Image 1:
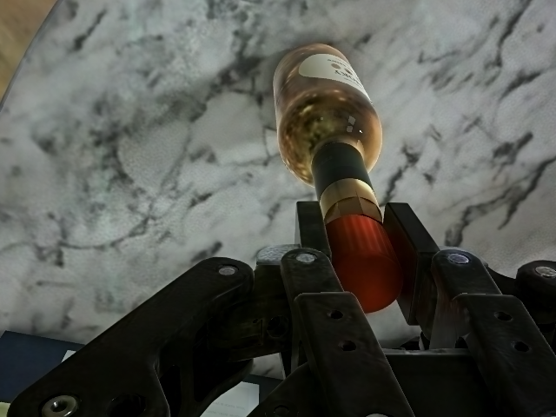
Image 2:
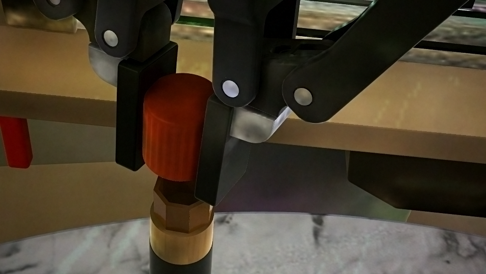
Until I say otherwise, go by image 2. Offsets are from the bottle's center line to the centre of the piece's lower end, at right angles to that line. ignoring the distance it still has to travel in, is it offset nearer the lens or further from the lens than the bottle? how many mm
further from the lens, 5.0 mm
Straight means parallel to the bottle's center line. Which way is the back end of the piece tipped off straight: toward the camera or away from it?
The back end is tipped toward the camera.
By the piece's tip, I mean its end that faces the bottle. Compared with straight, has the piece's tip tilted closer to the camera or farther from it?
Farther from the camera.
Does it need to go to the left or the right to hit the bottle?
right
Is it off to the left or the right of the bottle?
left
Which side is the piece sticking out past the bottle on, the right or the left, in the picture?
left
